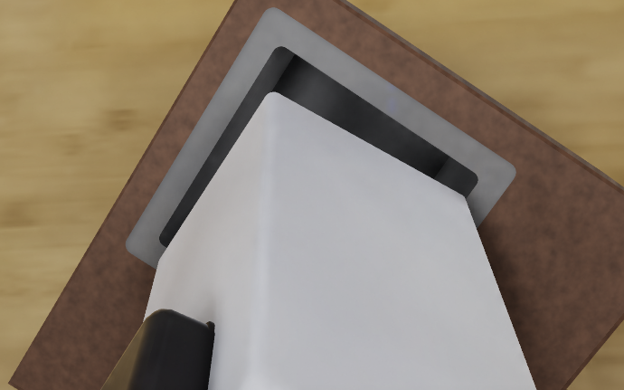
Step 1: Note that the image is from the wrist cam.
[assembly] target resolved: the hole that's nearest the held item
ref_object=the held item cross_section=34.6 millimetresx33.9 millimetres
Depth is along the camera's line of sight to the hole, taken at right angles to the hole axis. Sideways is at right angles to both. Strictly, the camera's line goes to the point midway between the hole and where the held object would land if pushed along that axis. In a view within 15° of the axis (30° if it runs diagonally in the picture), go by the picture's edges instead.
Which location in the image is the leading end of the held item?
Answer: (309, 229)
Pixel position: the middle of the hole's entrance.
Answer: (314, 210)
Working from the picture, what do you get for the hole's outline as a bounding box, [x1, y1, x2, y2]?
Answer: [156, 42, 481, 362]
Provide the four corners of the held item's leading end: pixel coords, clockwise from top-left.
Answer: (270, 86), (467, 195), (340, 341), (156, 261)
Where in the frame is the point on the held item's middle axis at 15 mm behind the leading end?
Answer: (312, 295)
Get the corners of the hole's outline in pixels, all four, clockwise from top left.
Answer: (278, 42), (481, 177), (347, 362), (156, 241)
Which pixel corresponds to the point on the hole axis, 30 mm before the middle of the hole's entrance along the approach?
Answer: (287, 275)
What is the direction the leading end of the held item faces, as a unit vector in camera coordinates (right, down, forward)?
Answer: [-0.06, -0.53, 0.85]
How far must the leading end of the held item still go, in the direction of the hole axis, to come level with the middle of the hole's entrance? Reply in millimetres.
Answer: 9 mm
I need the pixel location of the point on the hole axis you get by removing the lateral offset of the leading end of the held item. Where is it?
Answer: (308, 225)
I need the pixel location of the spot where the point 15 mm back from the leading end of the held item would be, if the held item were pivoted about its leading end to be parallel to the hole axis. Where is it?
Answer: (296, 262)
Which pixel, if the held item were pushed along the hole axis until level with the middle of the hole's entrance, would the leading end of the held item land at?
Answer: (316, 213)
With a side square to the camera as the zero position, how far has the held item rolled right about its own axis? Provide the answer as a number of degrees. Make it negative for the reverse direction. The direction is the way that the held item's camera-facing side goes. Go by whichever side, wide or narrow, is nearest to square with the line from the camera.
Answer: 34
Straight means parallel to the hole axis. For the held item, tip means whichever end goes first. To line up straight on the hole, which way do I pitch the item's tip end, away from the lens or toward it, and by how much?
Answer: Away from the lens, 16°
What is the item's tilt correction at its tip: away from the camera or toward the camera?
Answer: The tip needs 16° away from the camera.
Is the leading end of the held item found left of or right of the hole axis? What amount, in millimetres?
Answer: 0 mm
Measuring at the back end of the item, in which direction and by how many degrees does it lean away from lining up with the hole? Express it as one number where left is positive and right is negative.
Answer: -14°
